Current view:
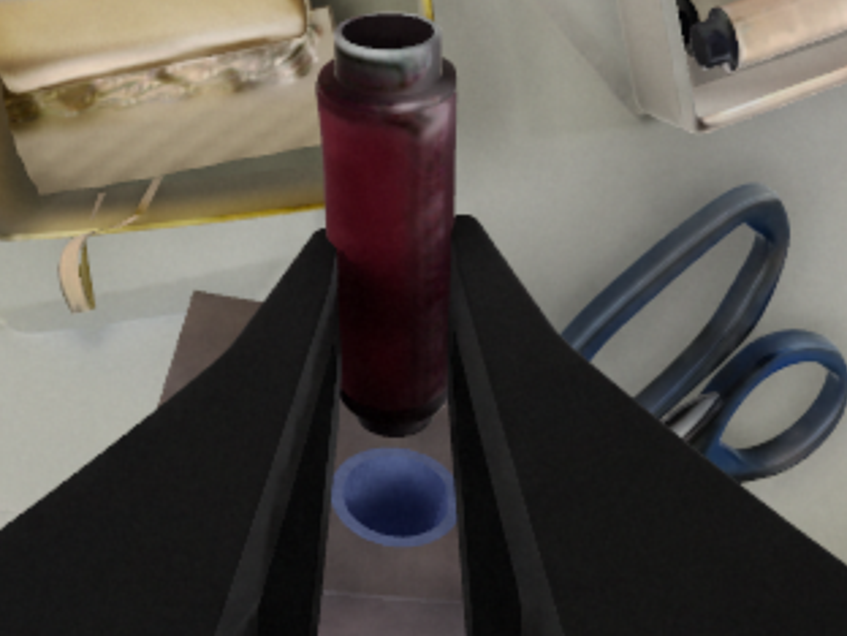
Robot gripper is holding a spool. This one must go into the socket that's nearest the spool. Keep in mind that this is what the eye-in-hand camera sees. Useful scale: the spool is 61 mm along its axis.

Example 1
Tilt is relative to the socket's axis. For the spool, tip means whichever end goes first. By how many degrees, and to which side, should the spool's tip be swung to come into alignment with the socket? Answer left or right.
9 degrees, left
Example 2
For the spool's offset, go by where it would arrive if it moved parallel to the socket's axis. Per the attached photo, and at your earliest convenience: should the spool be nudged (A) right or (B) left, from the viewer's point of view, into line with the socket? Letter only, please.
A
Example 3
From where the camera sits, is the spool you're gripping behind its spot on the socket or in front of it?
In front
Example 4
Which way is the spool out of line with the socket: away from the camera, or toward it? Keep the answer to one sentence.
It is out of line toward the camera.
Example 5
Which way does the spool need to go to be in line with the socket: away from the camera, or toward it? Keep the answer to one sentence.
It needs to go away from the camera.
